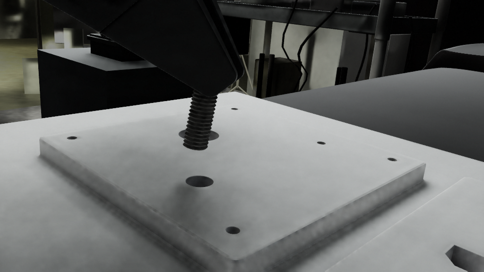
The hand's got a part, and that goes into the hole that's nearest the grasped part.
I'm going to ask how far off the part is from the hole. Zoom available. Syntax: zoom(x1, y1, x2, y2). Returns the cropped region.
zoom(110, 70, 260, 220)
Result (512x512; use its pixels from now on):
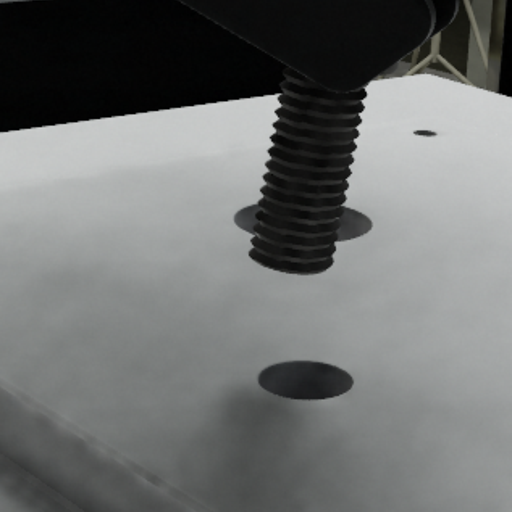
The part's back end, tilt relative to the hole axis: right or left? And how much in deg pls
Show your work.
Leading end at [290, 261]
10 mm back along its center line: [309, 162]
If it were straight, that would be at [295, 161]
The difference has a component of 14.4 px right
At about 10.64 px/mm, that's 14.4 / 10.64 = 1.4 mm
Its back end leans asin(1.4 / 10) = 8° that way, so its leading end points left
Answer: right, 8°
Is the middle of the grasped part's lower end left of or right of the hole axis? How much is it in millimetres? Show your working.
Leading end at [290, 261], hole at [305, 379]
Gap along the axis ≈ 10.0 mm
Pushed straight in, it lands at [285, 356]
Its miss has a component of 21.0 px left
Scale that way ≈ 10.39 px/mm
Offset = 21.0 / 10.39 = 2.0 mm
Answer: left, 2.0 mm
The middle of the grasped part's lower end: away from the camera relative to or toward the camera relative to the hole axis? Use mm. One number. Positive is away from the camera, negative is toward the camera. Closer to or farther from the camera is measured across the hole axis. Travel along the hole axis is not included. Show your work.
Leading end at [290, 261], hole at [305, 379]
Gap along the axis ≈ 10.0 mm
Pushed straight in, it lands at [285, 356]
Its miss has a component of 21.7 px away from the camera
Scale that way ≈ 4.13 px/mm
Offset = 21.7 / 4.13 = 5.3 mm
Answer: 5.3
